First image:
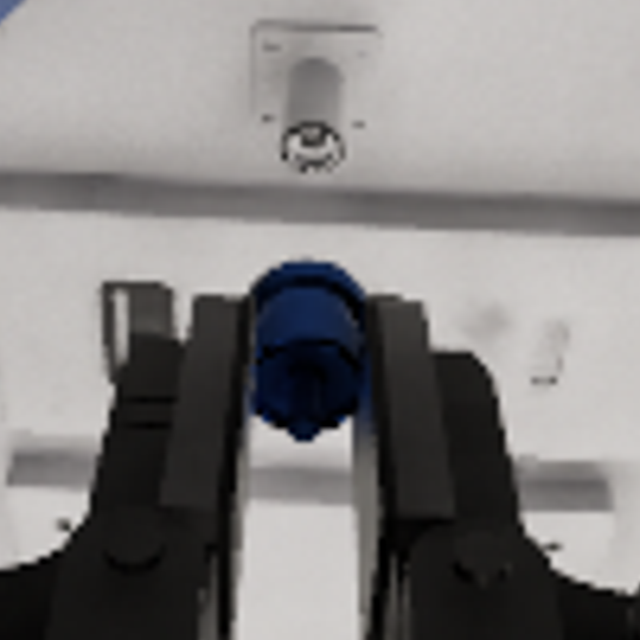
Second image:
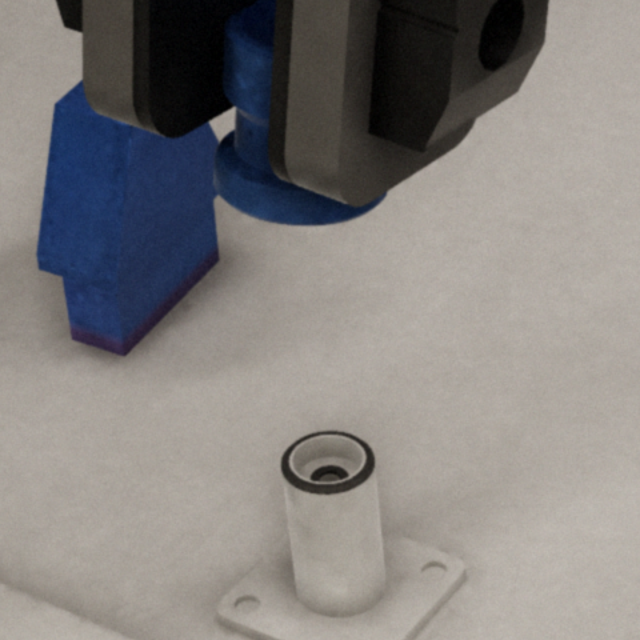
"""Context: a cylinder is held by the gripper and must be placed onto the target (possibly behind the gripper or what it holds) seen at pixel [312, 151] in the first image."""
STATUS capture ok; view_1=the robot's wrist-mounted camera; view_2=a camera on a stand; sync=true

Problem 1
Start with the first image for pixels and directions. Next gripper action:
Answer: Swing the cylinder's back end 10° farther from the camera, pivoting on its leading end. Then push it straight on.
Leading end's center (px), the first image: [305, 308]
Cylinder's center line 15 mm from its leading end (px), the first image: [304, 387]
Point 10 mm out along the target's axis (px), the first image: [309, 199]
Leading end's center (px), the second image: [300, 189]
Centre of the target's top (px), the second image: [326, 459]
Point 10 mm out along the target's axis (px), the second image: [318, 371]
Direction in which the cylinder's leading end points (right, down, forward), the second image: [-0.07, 0.86, 0.51]
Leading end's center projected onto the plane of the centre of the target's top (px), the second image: [326, 459]
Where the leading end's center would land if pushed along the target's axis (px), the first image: [312, 151]
